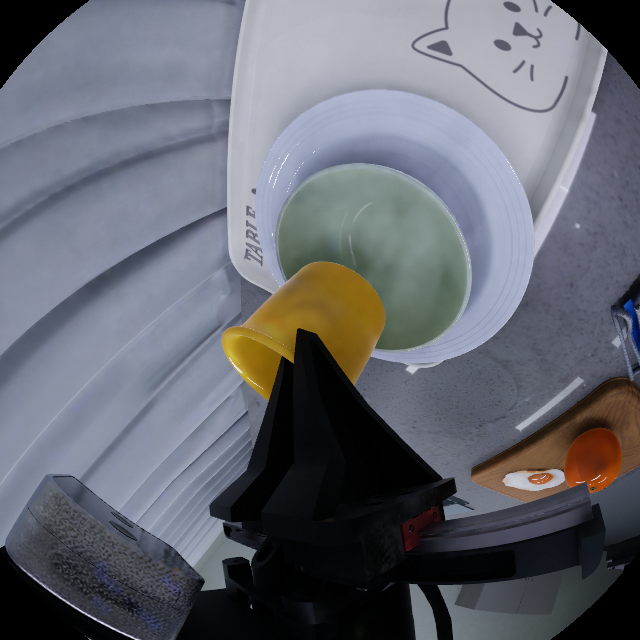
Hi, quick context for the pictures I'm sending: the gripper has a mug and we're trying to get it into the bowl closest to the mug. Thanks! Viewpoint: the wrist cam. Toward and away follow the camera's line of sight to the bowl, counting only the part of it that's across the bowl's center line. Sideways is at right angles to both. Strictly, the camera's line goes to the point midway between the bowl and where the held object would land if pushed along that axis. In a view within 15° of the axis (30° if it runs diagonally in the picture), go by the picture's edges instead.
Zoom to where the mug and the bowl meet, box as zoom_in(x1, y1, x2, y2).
zoom_in(270, 70, 640, 440)
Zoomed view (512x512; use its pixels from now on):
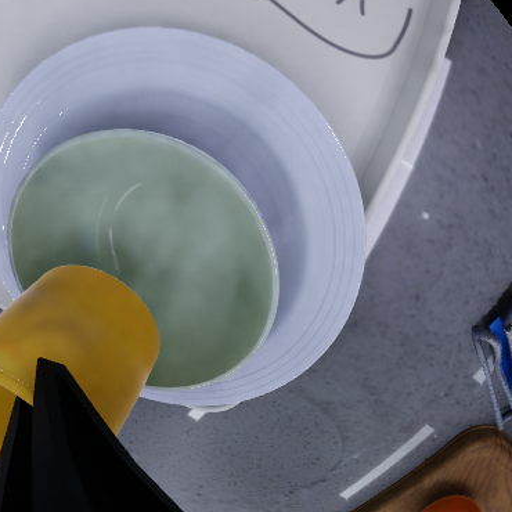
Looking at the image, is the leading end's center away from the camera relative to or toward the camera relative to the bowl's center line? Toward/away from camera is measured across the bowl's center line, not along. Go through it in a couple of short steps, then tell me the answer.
Leading end at (95, 323), bowl at (127, 279)
Gap along the axis ≈ 11.6 mm
Pushed straight in, it lands at (105, 311)
Its miss has a component of 38.5 px away from the camera
Scale that way ≈ 1.59 px/mm
Offset = 38.5 / 1.59 = 24.2 mm
Answer: away
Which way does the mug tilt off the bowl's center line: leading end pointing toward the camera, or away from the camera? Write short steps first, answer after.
If it were straight, the mug would be seen about 45° from end-on
It's seen about 50° from end-on
Its rear end leans 50 - 45 = 5° away from the camera, so its leading end points toward the camera
Answer: toward
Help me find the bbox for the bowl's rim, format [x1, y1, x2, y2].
[11, 136, 271, 387]
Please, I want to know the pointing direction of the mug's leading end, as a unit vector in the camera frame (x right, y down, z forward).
[0.51, -0.65, 0.57]
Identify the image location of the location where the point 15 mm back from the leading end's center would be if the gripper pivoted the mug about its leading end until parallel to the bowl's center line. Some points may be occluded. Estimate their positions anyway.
(80, 341)
